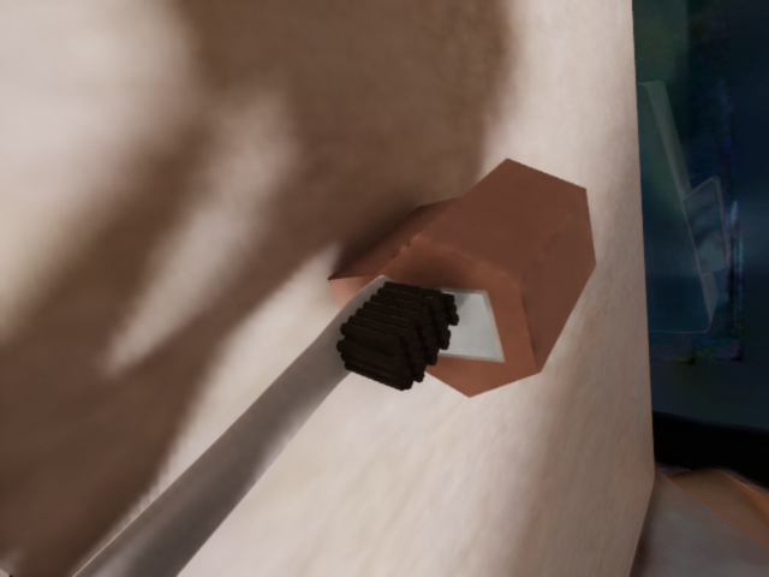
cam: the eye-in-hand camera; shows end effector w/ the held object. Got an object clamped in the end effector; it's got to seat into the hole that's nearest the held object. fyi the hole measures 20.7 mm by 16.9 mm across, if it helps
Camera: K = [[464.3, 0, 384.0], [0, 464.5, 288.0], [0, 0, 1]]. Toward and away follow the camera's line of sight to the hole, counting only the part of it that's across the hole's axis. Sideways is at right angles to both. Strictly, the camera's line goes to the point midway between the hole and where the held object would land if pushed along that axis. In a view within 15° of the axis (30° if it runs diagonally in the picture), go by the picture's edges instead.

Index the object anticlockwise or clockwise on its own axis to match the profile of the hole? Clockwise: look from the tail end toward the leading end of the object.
anticlockwise
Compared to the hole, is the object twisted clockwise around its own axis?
yes
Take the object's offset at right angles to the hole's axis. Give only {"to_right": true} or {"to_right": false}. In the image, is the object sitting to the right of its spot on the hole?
{"to_right": false}
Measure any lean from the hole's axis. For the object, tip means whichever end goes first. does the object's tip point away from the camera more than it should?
no
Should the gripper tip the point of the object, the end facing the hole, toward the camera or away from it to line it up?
Away from it
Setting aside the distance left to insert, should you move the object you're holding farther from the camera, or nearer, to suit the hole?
Farther
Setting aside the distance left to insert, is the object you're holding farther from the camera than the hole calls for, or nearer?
Nearer
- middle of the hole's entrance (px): (446, 323)
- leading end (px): (424, 295)
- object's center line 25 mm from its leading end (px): (344, 382)
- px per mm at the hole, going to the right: 4.7
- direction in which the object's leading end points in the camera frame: [0.59, -0.57, 0.57]
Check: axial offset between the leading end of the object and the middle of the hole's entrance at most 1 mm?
no
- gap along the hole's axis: 4.4 mm
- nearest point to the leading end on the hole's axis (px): (436, 335)
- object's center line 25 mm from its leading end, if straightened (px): (349, 375)
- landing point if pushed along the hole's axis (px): (434, 284)
